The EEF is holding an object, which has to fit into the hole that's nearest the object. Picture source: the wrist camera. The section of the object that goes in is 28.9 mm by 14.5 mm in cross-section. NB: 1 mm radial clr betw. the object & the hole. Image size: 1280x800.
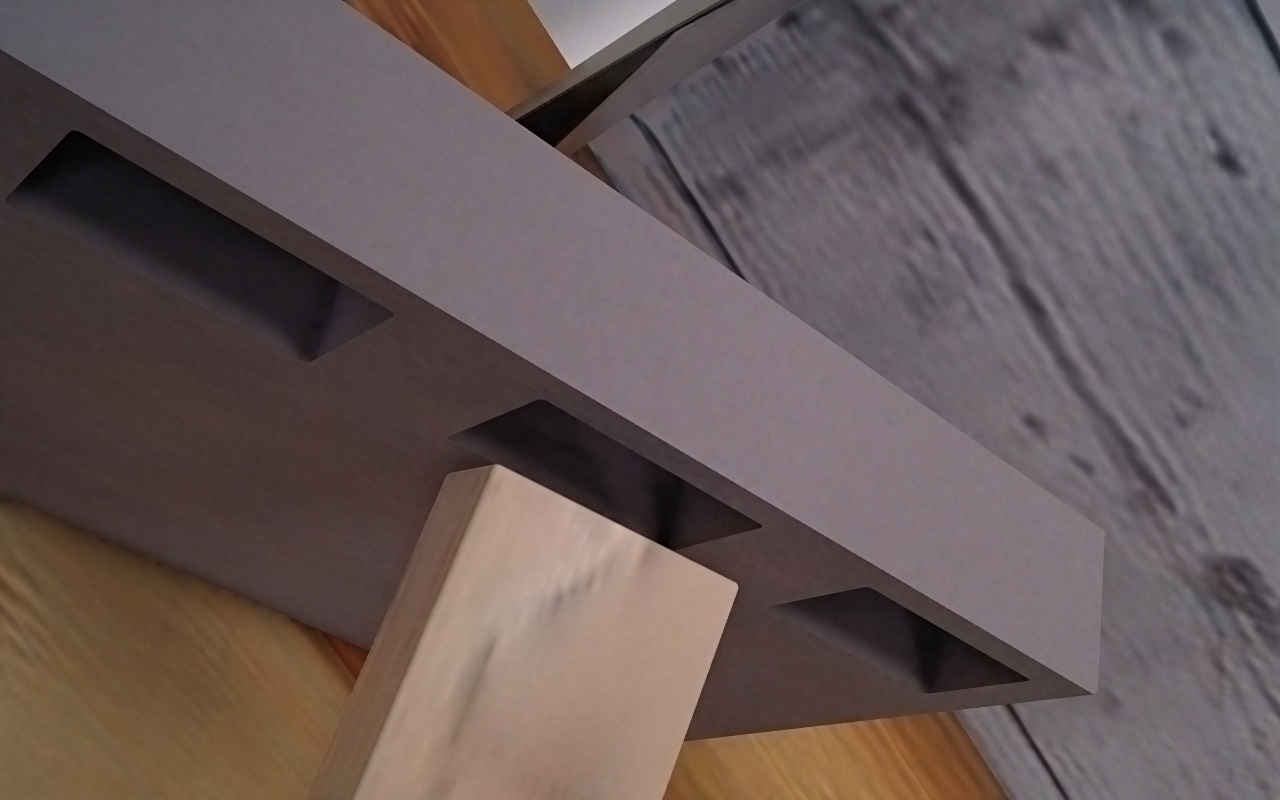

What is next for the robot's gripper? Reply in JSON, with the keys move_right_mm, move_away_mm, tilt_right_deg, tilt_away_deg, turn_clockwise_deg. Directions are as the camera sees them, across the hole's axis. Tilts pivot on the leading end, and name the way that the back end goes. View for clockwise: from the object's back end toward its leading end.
{"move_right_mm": 0.4, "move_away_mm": 1.9, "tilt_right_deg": 9, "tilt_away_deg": -11, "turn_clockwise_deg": 10}

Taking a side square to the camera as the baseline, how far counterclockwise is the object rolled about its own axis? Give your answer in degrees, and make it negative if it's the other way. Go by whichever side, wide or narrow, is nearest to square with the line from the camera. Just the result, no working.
-22

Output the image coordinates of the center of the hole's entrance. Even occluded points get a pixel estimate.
(607, 482)

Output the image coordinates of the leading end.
(593, 526)

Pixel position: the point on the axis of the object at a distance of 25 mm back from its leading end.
(499, 763)

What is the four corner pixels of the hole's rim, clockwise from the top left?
(445, 437), (541, 398), (765, 526), (662, 553)

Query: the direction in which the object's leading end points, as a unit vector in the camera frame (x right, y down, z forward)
[0.36, -0.89, 0.29]

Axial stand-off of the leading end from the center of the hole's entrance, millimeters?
6.0 mm

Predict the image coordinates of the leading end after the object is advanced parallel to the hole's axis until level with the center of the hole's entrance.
(605, 474)
